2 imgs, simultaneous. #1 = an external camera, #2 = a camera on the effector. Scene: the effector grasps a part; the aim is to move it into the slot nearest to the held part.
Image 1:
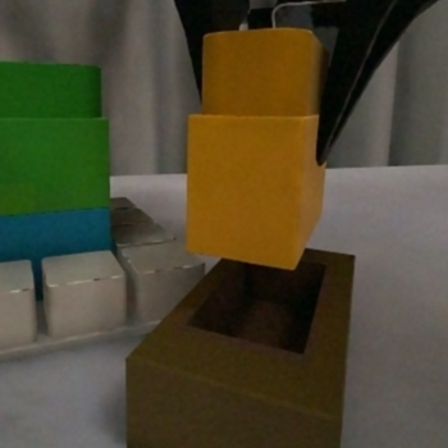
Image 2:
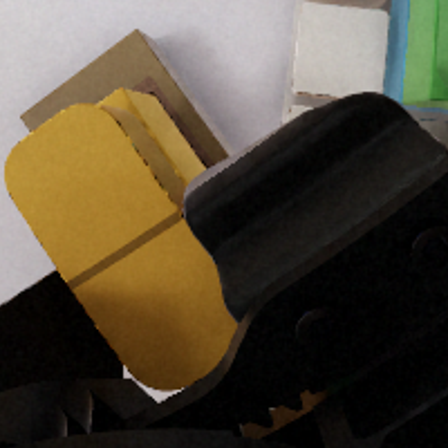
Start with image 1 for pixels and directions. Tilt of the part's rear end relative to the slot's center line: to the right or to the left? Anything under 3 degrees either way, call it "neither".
neither
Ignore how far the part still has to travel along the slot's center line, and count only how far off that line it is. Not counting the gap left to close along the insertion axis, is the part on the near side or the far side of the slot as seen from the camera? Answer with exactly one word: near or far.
far
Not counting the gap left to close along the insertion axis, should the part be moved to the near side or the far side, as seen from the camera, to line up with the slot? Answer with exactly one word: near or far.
near
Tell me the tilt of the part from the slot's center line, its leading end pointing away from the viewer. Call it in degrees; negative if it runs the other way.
0
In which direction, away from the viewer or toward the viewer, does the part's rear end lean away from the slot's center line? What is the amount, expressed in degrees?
0 degrees
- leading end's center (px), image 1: (264, 229)
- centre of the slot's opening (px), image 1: (267, 290)
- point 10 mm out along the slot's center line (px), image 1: (269, 261)
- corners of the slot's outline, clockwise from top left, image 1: (245, 251), (326, 264), (303, 354), (184, 325)
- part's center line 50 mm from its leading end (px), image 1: (273, 71)
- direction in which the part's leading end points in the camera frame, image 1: [-0.01, 0.98, 0.20]
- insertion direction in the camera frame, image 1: [-0.01, 0.98, 0.20]
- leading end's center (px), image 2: (173, 214)
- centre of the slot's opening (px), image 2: (171, 203)
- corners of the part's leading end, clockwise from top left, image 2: (71, 153), (153, 94), (281, 274), (193, 330)
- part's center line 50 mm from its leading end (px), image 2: (131, 246)
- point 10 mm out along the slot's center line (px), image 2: (165, 206)
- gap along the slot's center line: 19 mm
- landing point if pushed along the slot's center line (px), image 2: (184, 206)
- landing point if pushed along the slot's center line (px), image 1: (261, 284)
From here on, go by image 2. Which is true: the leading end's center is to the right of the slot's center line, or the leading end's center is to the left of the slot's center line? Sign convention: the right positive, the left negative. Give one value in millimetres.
+4
